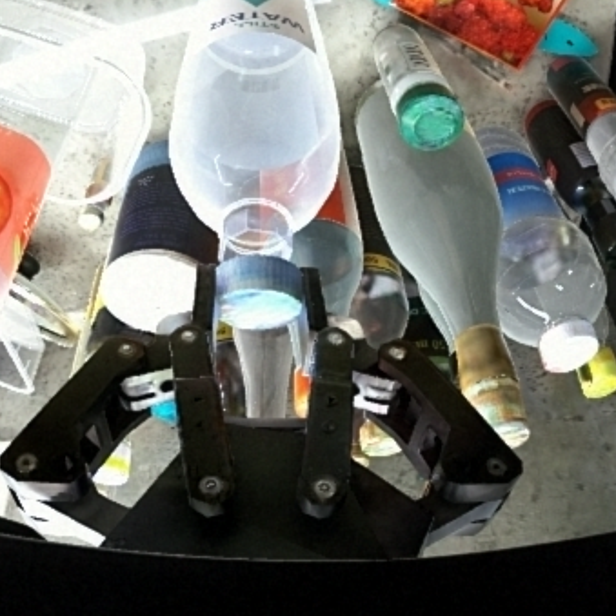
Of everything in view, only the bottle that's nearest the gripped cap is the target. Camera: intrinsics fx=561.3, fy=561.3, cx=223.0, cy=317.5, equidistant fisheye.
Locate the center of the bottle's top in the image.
(255, 254)
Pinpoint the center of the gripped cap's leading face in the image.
(257, 277)
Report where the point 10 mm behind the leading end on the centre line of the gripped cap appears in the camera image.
(257, 301)
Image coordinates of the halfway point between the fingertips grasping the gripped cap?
(257, 286)
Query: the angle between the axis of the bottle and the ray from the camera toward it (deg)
46°
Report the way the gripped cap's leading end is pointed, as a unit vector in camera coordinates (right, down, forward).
[0.03, -0.90, 0.43]
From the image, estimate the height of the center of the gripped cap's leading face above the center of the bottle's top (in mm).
6.0 mm
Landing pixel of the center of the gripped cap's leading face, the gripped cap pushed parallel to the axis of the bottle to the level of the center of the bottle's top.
(257, 265)
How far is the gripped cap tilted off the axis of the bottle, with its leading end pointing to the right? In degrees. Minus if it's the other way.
0
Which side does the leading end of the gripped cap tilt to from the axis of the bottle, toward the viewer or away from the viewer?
Toward
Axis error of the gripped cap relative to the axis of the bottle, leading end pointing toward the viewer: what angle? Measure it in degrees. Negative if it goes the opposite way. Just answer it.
12
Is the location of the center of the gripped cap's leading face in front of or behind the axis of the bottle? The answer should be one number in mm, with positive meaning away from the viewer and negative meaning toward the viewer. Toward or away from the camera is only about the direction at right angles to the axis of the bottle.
5.8
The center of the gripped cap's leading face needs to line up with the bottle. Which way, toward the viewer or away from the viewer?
Toward
